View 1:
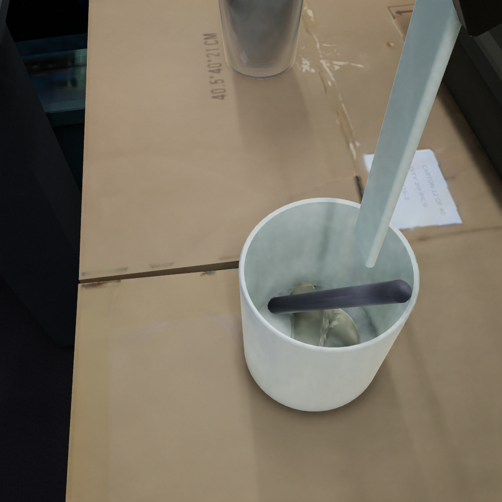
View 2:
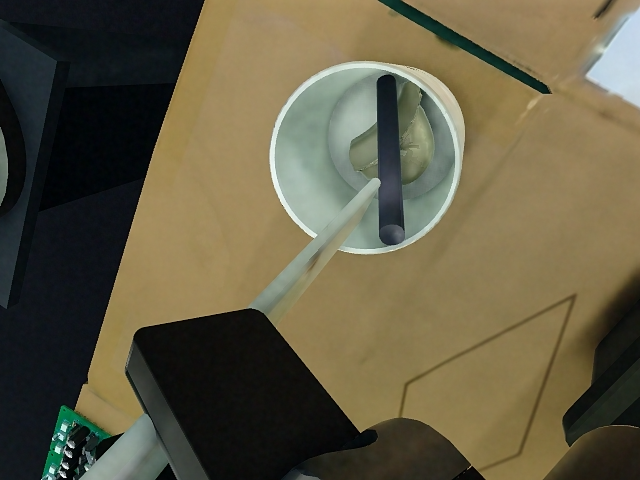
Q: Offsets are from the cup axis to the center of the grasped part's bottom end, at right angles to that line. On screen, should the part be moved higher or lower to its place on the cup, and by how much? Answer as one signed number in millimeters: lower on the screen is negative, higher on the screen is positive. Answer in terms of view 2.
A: +10.2 mm
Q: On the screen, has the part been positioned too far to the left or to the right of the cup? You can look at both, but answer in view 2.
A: It has been positioned too far to the right.
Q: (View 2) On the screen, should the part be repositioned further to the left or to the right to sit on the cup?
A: It should be repositioned further to the left.
